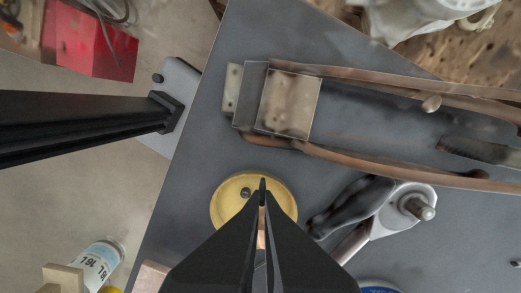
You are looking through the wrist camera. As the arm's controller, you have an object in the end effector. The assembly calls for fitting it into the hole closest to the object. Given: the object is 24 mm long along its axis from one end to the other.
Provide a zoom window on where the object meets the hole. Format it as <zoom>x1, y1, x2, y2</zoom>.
<zoom>210, 150, 310, 250</zoom>
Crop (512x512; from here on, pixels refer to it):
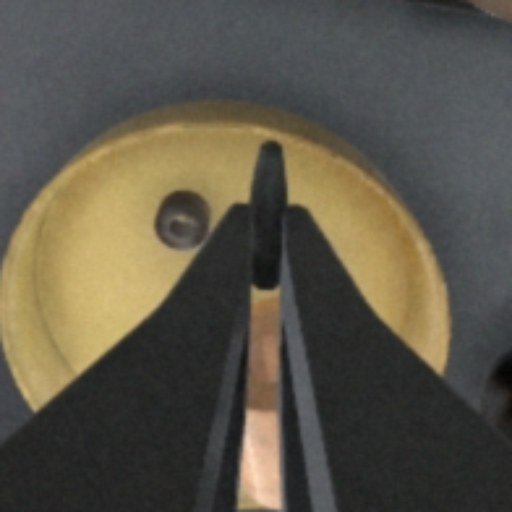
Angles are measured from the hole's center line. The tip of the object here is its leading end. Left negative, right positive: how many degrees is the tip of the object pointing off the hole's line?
-8°
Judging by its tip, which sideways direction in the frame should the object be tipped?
Right
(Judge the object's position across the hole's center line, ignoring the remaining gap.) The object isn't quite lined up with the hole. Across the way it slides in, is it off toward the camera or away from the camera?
toward
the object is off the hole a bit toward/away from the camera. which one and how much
toward, 3.2 mm
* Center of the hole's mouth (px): [271, 357]
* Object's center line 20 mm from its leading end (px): [269, 168]
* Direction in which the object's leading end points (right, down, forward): [-0.02, 0.89, 0.46]
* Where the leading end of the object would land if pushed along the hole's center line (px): [281, 374]
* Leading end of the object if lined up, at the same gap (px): [254, 262]
